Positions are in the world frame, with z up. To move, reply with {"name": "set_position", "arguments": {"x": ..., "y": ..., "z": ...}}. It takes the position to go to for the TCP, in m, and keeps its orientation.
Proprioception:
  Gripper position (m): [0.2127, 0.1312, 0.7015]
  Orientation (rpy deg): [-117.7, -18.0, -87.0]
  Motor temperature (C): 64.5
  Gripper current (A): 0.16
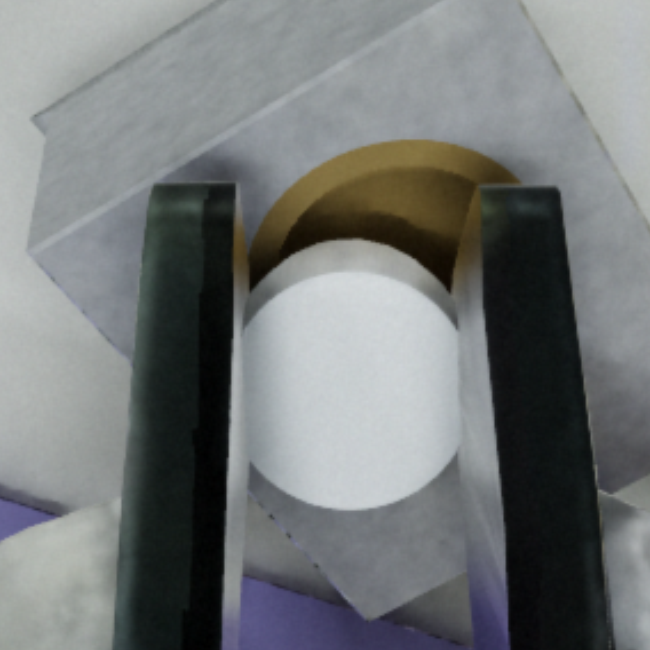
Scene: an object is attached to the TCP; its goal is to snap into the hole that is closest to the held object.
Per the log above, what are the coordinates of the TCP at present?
[0.2127, 0.1312, 0.7015]
